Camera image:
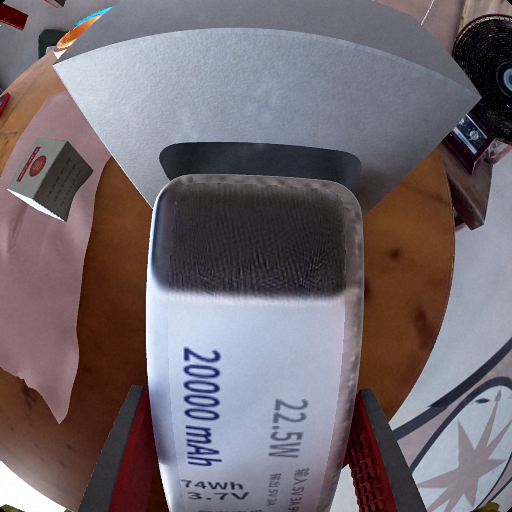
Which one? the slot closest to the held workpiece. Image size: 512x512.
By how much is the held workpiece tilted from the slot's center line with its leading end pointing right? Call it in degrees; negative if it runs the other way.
0
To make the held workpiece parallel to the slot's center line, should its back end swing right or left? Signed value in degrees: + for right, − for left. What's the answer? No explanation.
0
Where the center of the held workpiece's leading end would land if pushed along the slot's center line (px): (259, 174)
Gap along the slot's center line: 5 mm
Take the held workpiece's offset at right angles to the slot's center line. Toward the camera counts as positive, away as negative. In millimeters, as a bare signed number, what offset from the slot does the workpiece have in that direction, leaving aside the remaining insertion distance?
-3
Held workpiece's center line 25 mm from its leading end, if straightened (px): (257, 252)
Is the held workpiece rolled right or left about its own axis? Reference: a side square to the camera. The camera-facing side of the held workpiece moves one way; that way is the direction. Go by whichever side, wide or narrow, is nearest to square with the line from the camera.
Right
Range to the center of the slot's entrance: 9.0 cm
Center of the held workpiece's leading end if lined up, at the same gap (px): (260, 181)
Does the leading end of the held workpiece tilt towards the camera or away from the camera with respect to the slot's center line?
Towards
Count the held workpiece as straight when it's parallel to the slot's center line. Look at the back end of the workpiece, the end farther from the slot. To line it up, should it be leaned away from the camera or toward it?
Toward it
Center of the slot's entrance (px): (260, 170)
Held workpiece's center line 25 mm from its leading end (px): (257, 254)
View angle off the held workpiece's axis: 67°
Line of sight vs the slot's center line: 56°
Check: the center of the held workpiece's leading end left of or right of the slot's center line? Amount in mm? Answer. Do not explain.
0 mm
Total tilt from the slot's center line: 8°
